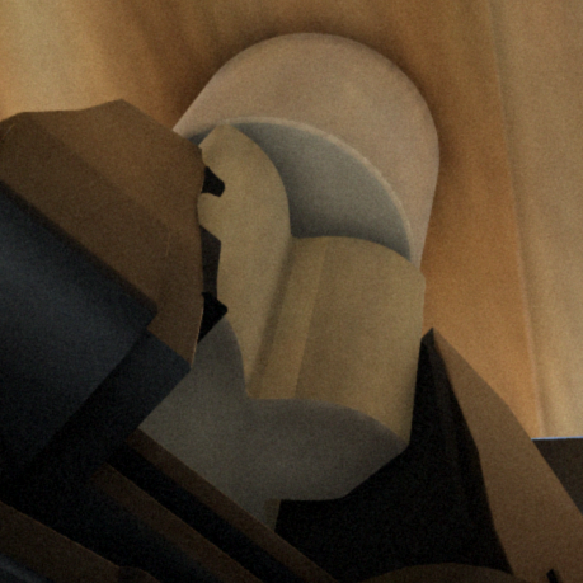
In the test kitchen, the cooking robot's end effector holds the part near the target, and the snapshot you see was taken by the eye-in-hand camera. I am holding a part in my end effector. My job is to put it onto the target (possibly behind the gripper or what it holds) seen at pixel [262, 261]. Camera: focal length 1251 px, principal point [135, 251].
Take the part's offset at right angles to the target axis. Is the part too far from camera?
Yes

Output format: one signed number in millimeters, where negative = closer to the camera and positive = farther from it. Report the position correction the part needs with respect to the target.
-1.9

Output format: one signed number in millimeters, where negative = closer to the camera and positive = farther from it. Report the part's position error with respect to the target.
1.9

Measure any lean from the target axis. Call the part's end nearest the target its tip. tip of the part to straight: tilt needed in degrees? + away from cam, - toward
+3°

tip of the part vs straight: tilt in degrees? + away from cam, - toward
-3°

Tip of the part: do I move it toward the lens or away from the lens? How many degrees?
Away from the lens, 3°

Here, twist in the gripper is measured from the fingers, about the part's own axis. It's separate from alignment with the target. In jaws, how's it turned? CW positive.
-2°

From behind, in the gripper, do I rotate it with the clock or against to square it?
with

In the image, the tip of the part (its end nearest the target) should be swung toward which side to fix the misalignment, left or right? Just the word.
right

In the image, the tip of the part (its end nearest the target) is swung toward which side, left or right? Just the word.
left

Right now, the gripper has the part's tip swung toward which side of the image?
Left
